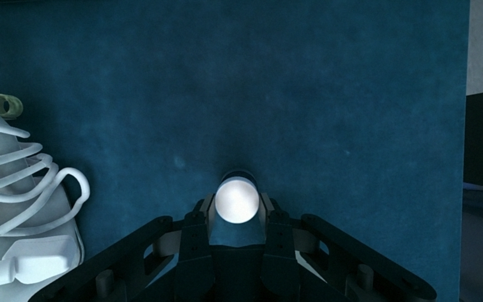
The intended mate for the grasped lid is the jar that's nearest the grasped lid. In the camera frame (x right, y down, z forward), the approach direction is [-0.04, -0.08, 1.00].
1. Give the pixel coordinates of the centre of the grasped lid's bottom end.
[237, 197]

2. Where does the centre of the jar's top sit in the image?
[239, 193]

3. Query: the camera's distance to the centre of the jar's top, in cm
17.5 cm

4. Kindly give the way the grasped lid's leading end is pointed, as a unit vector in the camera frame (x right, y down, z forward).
[-0.02, -0.08, 1.00]

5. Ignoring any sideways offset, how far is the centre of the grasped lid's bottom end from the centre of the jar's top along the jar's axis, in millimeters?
Can't tell exactly from this far: roughly 1 to 20 mm. A closer look would settle it.

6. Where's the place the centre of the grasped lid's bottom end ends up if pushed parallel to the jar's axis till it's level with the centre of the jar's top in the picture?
[237, 194]

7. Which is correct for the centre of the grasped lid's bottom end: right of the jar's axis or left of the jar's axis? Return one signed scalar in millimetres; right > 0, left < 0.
-2

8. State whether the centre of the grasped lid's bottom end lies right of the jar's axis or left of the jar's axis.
left

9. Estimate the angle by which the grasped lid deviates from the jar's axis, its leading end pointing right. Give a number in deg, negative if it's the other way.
1
